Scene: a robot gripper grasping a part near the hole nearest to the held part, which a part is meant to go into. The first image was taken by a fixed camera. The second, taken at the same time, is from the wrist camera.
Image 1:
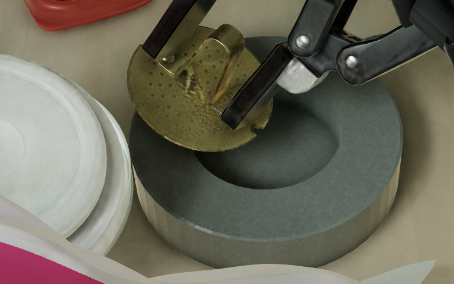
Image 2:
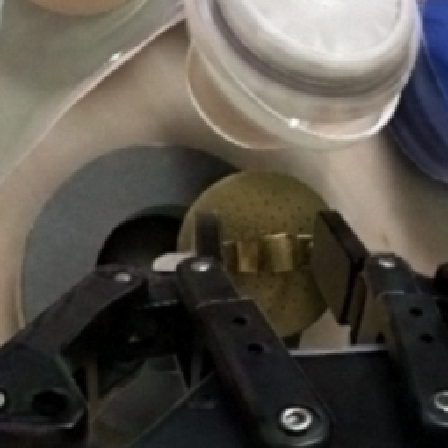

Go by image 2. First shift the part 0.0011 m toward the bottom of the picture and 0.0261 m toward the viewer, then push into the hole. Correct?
No. Tilt the part's tail end 21° away from the viewer, pivoting on its leading end. Then make that move, and slide it straight in.
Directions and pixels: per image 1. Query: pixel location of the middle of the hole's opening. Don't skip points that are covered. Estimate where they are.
x=265, y=129
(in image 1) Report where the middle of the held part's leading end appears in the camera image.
x=199, y=88
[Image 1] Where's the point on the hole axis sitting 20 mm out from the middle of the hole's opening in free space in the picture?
x=264, y=94
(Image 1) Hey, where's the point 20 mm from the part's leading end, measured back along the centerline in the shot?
x=213, y=58
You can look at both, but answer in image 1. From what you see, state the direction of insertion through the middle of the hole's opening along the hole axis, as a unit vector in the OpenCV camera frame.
[0.05, 0.66, 0.75]
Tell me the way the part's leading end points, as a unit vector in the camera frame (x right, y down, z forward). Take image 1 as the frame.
[-0.28, 0.52, 0.80]
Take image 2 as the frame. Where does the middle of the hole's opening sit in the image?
x=178, y=287
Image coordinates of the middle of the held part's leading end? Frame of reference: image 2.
x=261, y=255
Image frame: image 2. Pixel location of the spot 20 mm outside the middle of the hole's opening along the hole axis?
x=202, y=279
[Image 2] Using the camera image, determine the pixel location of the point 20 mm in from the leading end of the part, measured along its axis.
x=274, y=249
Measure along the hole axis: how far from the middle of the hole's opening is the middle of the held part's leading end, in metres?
0.0161 m
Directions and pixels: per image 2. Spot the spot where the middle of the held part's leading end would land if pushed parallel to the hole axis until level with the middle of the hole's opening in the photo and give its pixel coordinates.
x=239, y=263
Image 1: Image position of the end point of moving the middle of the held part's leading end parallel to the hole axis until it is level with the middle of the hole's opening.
x=202, y=116
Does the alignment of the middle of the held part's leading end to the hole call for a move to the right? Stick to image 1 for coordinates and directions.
Yes
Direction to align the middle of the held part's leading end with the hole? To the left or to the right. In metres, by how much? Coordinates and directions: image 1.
0.0245 m right
